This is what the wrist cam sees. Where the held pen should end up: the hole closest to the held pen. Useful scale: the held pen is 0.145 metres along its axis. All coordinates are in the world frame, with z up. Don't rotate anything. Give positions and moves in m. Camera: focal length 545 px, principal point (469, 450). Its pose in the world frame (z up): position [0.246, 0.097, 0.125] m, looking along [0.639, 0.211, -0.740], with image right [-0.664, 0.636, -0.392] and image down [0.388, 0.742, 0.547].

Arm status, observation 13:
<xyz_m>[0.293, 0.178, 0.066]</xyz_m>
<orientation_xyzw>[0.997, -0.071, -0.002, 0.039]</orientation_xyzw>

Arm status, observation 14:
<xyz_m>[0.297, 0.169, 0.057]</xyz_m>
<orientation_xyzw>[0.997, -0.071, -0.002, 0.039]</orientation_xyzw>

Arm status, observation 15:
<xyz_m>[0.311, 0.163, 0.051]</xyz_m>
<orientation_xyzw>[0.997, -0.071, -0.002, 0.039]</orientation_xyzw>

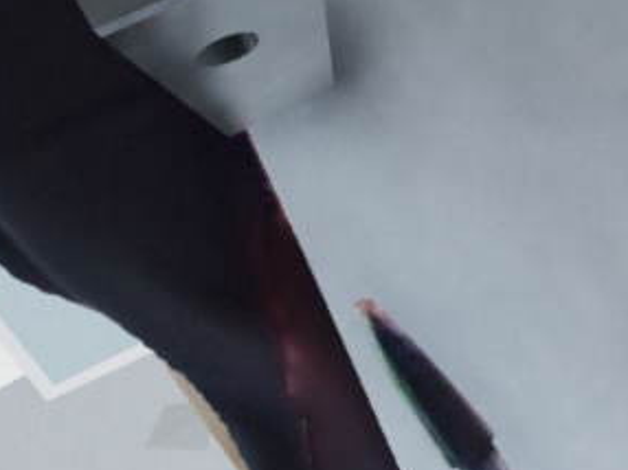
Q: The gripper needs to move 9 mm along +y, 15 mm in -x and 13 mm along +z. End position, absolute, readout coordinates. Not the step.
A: [0.296, 0.172, 0.064]
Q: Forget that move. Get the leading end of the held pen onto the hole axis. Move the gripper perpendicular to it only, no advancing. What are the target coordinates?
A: [0.311, 0.163, 0.053]
